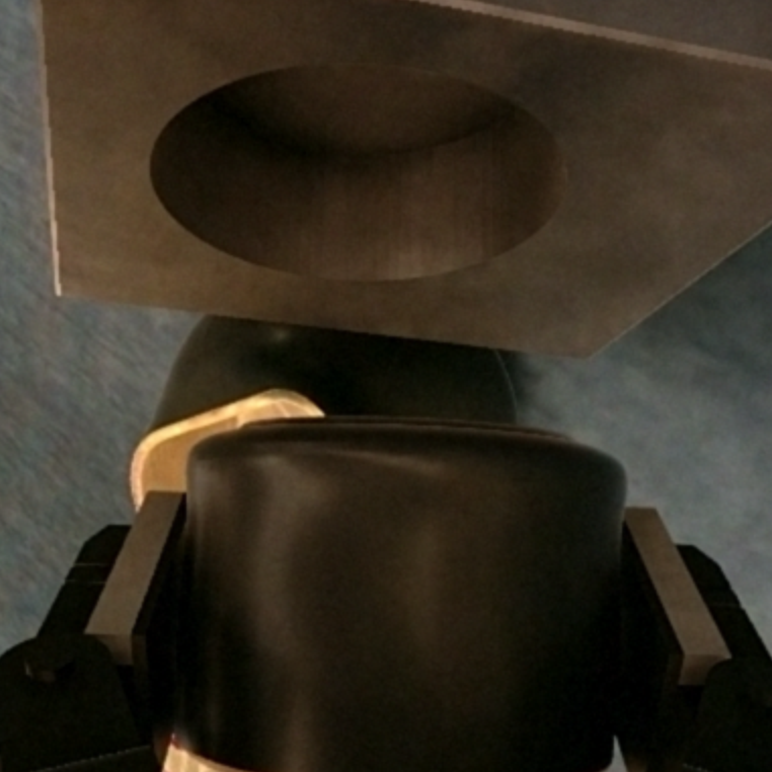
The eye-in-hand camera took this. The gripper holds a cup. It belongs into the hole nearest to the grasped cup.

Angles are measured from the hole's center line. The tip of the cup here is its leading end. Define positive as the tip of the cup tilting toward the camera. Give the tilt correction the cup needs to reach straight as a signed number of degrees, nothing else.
-12
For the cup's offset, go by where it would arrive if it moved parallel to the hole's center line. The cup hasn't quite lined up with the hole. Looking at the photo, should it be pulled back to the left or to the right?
It should be pulled back to the left.
